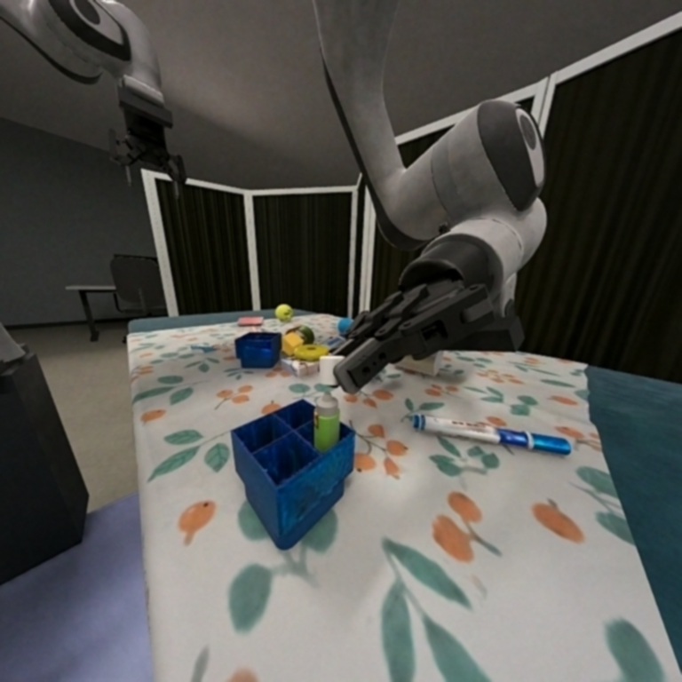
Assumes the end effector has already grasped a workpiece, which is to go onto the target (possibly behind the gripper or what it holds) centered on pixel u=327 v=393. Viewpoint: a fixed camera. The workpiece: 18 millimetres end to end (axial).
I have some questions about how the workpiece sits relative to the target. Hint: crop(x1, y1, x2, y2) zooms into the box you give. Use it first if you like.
crop(290, 340, 390, 440)
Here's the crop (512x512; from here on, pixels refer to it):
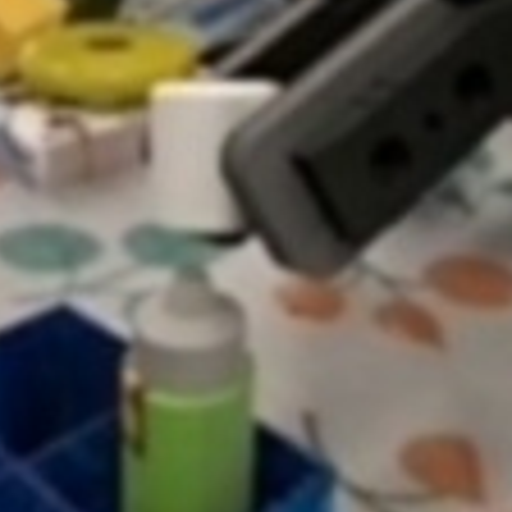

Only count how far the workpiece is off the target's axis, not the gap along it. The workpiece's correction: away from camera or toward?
Toward the camera.

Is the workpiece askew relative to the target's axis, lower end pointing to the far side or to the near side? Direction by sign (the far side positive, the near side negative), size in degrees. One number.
-17

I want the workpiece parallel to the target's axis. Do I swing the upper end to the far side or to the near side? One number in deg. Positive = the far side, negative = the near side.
-17

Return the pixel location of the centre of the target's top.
(190, 272)

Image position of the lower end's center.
(216, 221)

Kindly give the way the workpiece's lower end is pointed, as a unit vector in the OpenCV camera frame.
[-0.01, 1.00, -0.03]

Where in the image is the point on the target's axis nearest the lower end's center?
(191, 237)

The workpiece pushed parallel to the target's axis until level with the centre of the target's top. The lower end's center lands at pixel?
(215, 255)
